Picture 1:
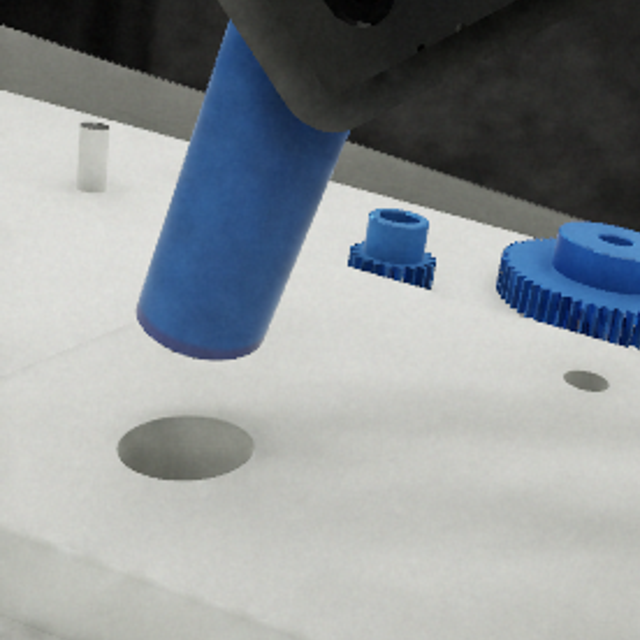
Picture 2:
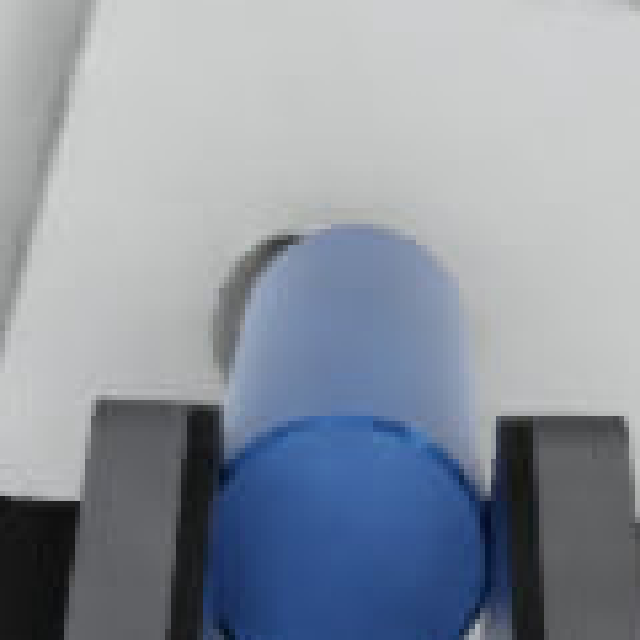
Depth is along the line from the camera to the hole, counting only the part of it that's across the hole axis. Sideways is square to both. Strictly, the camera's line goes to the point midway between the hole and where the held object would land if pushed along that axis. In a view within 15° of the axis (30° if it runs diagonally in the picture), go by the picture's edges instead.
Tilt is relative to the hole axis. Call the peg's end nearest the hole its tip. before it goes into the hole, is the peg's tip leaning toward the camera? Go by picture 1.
no
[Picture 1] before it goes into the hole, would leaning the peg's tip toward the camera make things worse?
no
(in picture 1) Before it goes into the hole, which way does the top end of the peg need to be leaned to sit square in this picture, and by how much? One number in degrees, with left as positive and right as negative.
11°
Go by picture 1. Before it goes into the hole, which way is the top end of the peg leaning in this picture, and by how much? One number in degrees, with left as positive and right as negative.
-11°
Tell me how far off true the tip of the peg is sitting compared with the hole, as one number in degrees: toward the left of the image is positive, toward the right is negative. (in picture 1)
11°
